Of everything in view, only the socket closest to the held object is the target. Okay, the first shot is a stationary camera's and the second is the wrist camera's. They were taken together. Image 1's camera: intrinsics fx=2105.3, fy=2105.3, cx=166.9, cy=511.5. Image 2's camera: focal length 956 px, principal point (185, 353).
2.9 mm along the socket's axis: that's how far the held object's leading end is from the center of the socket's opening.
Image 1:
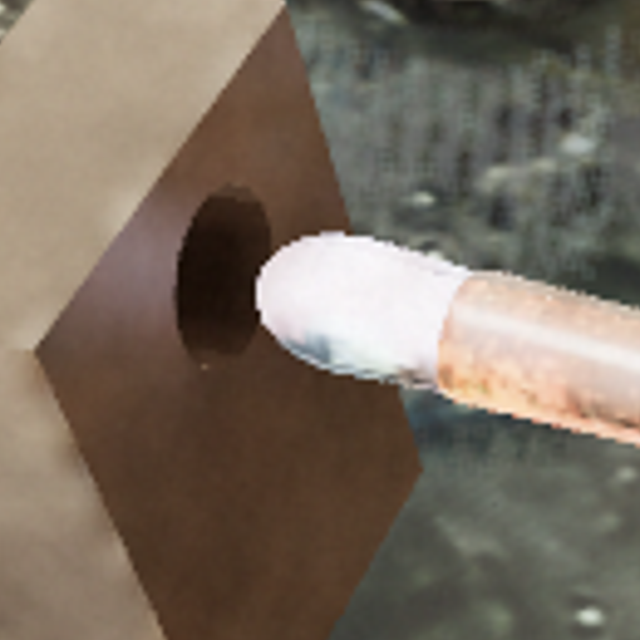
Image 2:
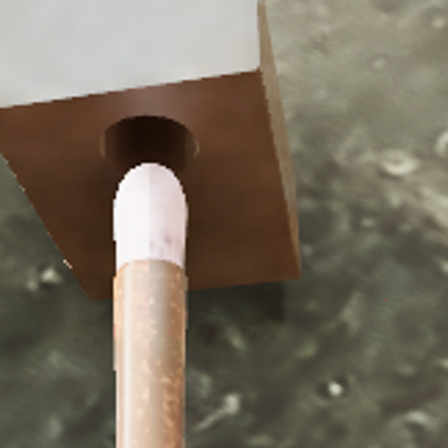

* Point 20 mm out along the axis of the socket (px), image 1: (479, 315)
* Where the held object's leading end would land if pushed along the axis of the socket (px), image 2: (151, 149)

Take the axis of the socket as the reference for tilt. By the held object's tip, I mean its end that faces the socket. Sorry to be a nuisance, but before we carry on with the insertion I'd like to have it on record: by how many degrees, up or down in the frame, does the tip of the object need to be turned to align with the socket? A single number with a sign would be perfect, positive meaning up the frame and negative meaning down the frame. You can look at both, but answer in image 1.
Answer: -5°
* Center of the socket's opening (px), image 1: (225, 277)
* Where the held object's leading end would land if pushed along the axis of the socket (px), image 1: (227, 277)
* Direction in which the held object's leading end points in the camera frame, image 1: [-0.86, -0.27, 0.44]
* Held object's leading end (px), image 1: (261, 282)
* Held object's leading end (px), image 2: (150, 166)
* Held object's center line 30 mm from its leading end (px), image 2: (150, 379)
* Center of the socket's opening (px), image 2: (148, 148)

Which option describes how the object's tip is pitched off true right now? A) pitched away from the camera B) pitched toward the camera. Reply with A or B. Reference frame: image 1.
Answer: B
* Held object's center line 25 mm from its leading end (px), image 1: (594, 366)
